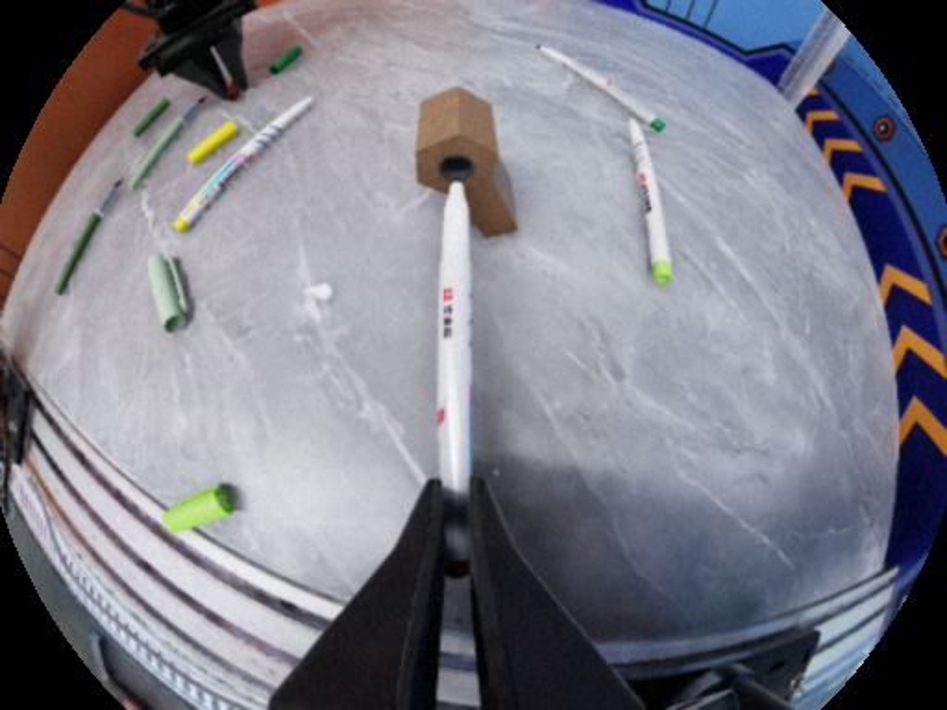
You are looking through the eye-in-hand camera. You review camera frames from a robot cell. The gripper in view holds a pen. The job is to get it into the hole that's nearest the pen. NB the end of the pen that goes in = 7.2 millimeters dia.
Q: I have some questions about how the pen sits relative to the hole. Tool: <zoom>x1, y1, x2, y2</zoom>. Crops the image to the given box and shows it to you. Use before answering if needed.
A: <zoom>390, 140, 580, 330</zoom>
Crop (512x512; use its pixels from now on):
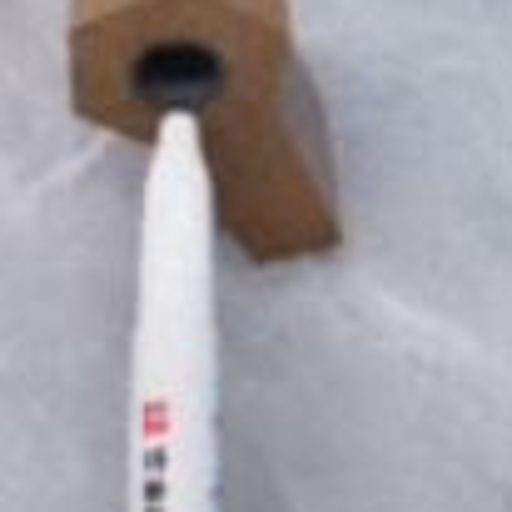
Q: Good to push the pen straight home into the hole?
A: Not yet. Tilt the pen's back end 2° to the right and 11° nearer to the camera, pivoting on its leading end. Shift the pen 3 mm nearer to the camera. Then guide it straight in.
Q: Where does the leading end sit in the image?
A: (179, 97)
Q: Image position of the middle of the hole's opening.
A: (176, 75)
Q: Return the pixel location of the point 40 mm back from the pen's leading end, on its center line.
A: (174, 387)
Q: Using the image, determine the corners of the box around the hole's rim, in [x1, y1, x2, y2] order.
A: [132, 43, 220, 105]
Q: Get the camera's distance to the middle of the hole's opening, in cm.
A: 12.4 cm
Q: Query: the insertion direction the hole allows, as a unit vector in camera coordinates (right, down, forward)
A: [-0.04, -0.96, 0.28]
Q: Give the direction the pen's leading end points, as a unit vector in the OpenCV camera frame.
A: [0.00, -1.00, 0.10]
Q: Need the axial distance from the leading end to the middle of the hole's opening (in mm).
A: 1 mm
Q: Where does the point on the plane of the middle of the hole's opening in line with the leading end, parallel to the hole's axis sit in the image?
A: (179, 90)
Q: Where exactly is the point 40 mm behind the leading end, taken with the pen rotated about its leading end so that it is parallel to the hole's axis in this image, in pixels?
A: (186, 360)
